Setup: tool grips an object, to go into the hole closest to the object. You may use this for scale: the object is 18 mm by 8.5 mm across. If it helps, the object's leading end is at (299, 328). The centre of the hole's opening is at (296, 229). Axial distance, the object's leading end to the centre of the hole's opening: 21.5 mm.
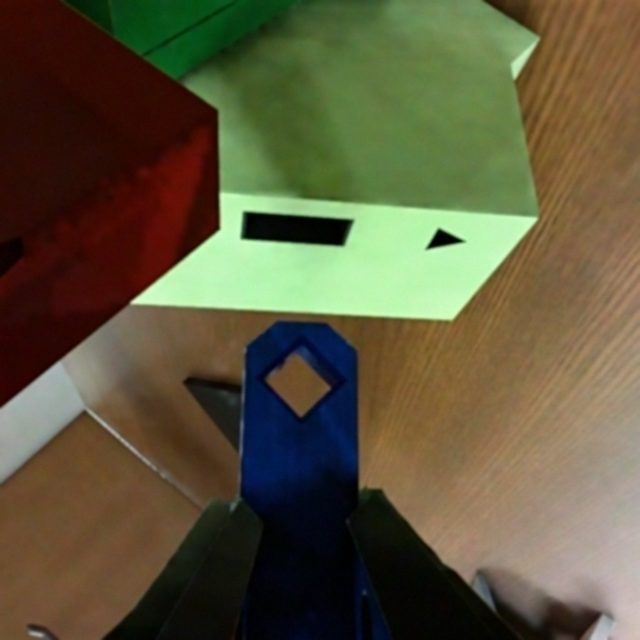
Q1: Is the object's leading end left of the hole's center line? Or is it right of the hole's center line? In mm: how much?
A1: Right, 0.5 mm

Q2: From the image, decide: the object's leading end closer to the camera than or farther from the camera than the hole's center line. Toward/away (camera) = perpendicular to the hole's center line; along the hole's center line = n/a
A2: Closer

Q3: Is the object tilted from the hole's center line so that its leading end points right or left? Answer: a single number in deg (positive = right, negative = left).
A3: 1

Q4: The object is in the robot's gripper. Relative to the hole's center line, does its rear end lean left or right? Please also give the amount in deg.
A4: Left, 1 degree

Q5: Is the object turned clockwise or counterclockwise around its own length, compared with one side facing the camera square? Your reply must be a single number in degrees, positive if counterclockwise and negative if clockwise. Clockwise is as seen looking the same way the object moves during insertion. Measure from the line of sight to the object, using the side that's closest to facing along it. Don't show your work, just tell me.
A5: -6

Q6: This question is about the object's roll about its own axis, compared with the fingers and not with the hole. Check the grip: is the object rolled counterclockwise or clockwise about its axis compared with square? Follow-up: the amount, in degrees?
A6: Clockwise, 7 degrees

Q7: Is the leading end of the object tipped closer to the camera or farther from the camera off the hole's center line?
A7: Closer

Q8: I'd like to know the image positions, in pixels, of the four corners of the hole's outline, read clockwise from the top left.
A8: (247, 212), (350, 219), (340, 245), (244, 239)

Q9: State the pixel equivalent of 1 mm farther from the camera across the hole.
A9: 2.9

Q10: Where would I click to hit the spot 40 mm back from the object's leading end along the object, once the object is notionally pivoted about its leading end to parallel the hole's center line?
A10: (301, 585)

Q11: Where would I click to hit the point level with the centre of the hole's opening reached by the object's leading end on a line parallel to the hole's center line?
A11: (298, 219)
